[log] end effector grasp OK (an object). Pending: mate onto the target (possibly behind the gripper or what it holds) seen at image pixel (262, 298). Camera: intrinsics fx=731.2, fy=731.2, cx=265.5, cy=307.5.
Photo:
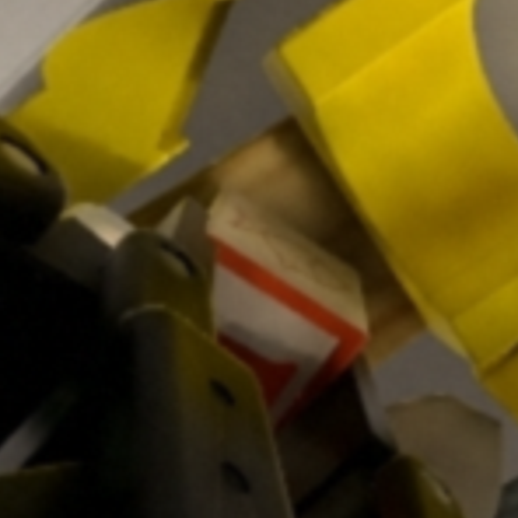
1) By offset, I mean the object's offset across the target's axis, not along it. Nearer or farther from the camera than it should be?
nearer
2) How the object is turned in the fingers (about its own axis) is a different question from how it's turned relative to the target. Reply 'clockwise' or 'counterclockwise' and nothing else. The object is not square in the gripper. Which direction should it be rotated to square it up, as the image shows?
clockwise
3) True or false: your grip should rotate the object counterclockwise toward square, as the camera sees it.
False
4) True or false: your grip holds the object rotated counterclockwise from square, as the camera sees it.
True
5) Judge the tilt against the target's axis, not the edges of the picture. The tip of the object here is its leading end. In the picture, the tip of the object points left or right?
left
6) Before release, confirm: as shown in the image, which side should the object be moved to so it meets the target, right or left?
Right
